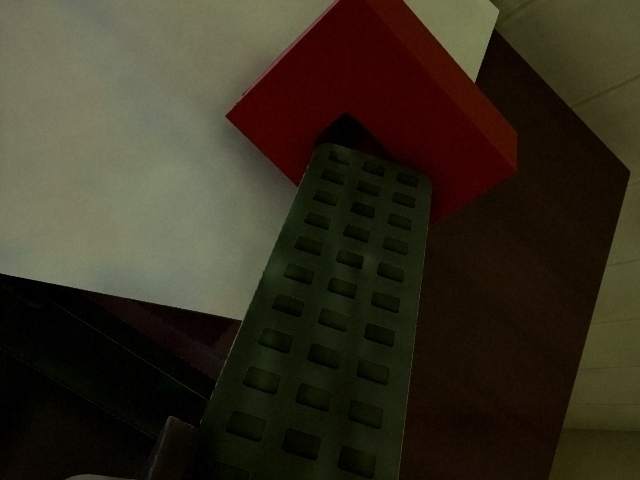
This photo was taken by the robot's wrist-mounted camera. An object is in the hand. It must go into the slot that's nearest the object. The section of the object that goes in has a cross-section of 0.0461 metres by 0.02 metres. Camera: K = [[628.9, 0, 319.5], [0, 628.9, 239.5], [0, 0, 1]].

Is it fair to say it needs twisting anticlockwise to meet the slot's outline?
No

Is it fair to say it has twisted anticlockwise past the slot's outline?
Yes

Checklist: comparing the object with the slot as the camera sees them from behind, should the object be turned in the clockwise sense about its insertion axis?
Yes

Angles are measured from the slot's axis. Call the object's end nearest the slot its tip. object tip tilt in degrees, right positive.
-3

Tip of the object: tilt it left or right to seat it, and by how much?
Right by 3°
